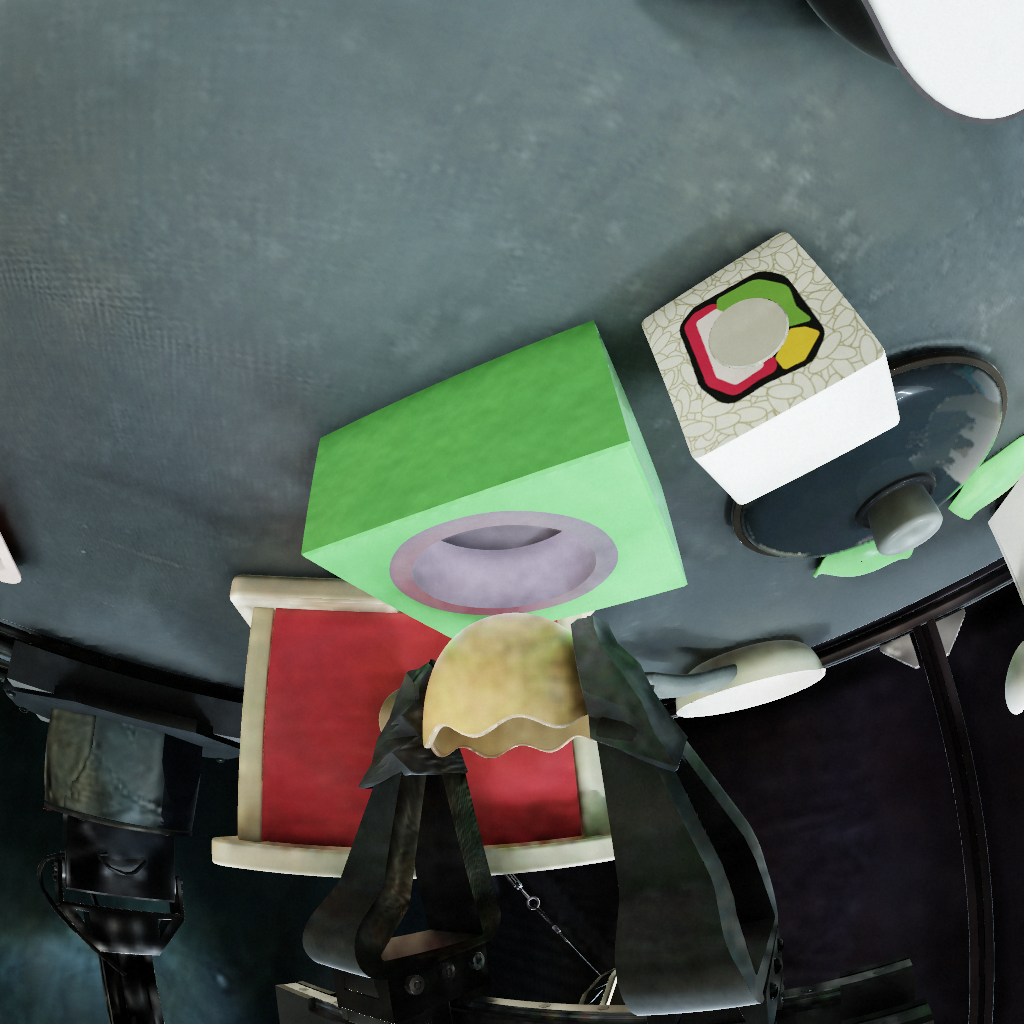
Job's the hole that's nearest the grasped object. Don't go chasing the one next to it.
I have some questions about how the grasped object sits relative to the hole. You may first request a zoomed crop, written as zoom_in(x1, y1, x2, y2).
zoom_in(370, 410, 720, 760)
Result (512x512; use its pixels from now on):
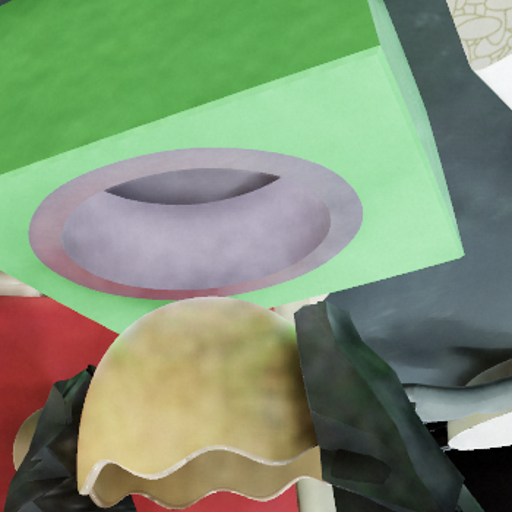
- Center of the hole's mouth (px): (196, 238)
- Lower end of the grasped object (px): (202, 306)
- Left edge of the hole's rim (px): (63, 248)
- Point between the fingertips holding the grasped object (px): (197, 337)
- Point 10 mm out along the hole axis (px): (201, 296)
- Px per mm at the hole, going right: 6.3
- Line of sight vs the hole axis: 64°
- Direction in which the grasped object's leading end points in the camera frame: [-0.08, -0.83, 0.55]
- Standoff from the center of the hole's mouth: 7.8 mm
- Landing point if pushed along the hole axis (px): (198, 263)
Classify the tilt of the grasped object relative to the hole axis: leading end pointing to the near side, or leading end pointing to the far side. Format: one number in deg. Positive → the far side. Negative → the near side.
1
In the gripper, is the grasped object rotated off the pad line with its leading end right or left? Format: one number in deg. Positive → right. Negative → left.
1
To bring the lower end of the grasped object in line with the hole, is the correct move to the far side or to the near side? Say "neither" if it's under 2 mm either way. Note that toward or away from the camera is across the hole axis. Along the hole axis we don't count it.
Near side
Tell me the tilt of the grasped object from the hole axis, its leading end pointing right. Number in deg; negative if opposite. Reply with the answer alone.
0
